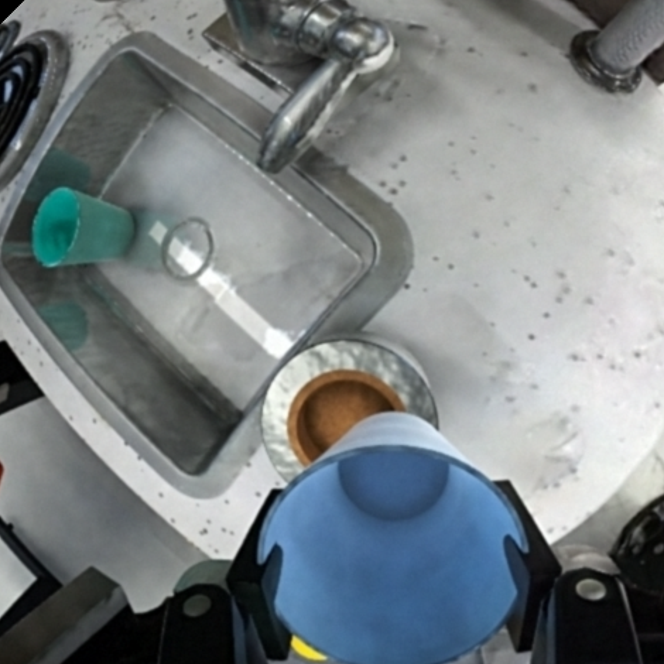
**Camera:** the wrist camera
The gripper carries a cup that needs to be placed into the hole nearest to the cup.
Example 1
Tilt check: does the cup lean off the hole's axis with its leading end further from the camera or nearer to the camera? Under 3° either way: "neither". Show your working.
Leading end at [393, 468]
50 mm back along its center line: [393, 537]
If it were straight, that would be at [391, 563]
The difference has a component of 24.6 px nearer to the camera
At about 3.74 px/mm, that's 24.6 / 3.74 = 6.6 mm
Its back end leans asin(6.6 / 50) = 8° that way, so its leading end points further from the camera
So: Further
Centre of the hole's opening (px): [347, 431]
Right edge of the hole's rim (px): [398, 441]
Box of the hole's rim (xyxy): [296, 379, 399, 478]
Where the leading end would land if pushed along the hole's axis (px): [394, 441]
